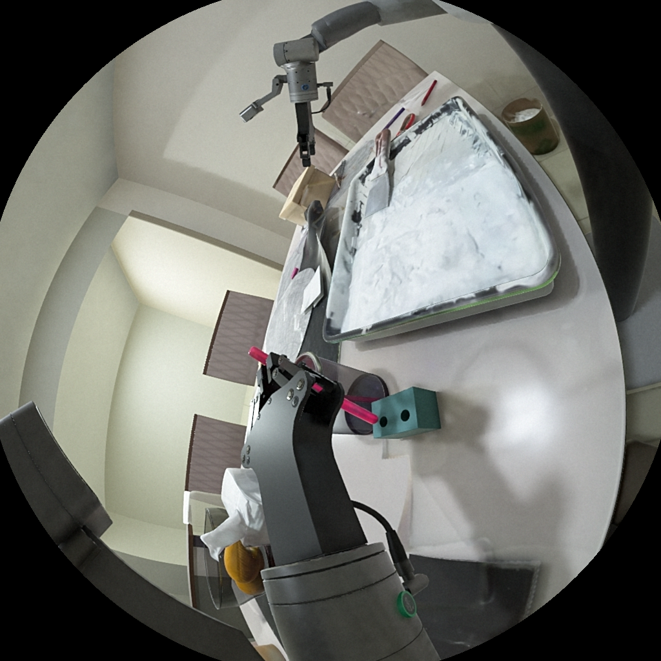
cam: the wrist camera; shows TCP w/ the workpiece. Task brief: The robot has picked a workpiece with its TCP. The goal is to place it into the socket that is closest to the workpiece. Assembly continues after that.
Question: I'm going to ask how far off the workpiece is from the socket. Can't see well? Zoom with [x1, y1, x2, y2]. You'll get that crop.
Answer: [310, 360, 410, 460]
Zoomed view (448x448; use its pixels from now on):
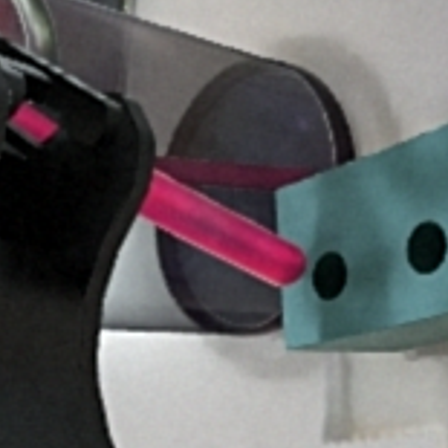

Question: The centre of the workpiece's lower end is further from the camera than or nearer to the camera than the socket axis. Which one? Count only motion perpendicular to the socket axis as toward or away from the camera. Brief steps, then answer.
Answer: Leading end at (295,269), socket at (329,276)
Gap along the axis ≈ 7.4 mm
Pushed straight in, it lands at (320,271)
Its miss has a component of 9.5 px further from the camera
Scale that way ≈ 3.2 px/mm
Offset = 9.5 / 3.2 = 3.0 mm
So: Further

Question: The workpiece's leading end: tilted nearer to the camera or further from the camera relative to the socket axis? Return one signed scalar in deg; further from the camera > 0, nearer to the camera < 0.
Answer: -8

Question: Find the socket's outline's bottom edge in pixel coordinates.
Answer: (326,301)

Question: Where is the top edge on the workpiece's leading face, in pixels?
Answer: (303,250)

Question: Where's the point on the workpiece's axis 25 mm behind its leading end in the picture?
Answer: (204,223)

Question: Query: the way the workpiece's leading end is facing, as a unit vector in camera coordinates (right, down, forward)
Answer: [0.82, 0.53, 0.23]

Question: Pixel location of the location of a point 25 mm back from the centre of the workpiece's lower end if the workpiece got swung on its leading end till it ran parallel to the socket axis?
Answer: (204,260)
